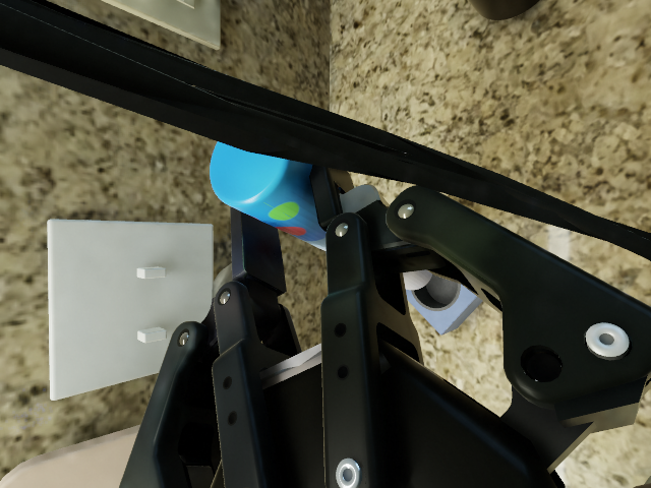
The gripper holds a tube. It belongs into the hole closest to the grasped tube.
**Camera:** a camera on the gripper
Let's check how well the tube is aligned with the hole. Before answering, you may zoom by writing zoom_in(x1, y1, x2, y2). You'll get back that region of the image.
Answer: zoom_in(350, 210, 470, 330)
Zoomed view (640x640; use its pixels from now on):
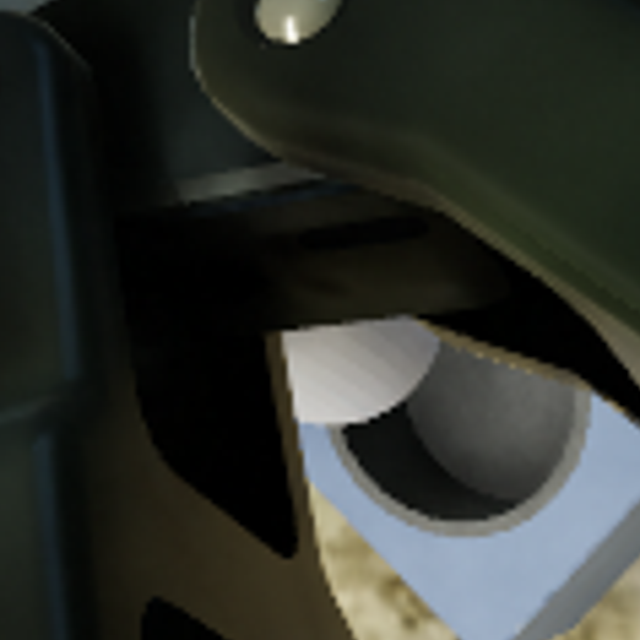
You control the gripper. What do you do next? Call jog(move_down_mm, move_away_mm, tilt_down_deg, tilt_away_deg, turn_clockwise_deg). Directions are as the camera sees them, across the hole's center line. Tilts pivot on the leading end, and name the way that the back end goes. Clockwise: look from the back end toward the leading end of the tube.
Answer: jog(14.4, -11.7, 10, 17, 0)
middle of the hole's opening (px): (448,391)
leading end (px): (334,316)
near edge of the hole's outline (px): (573,373)
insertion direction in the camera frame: [0.68, -0.01, 0.74]
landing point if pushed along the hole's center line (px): (364,313)
